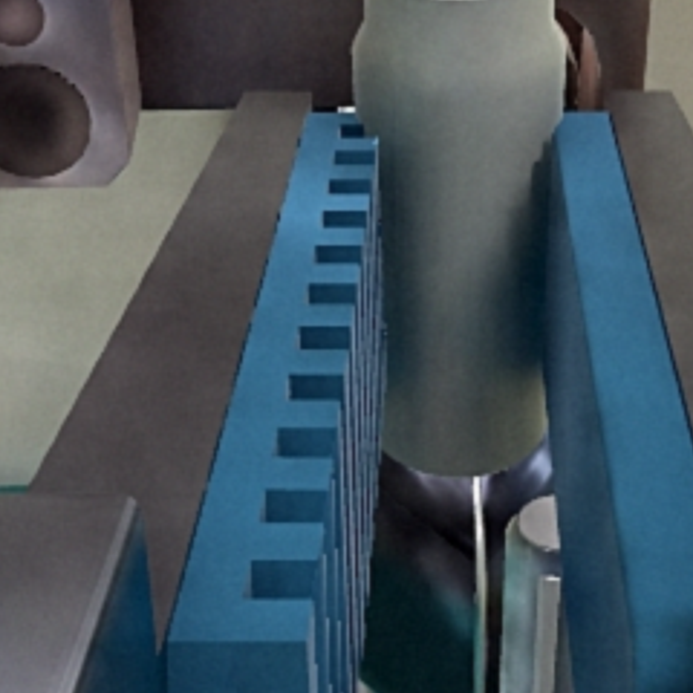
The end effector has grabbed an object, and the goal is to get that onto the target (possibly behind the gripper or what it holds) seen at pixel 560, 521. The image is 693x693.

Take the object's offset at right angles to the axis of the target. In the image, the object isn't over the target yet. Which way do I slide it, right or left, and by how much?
Right, 6.9 mm
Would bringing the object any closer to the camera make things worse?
Yes
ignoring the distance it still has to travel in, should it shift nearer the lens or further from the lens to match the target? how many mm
further from the lens, 4.9 mm
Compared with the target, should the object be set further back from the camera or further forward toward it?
Further back
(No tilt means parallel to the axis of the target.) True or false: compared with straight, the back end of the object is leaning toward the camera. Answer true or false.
true
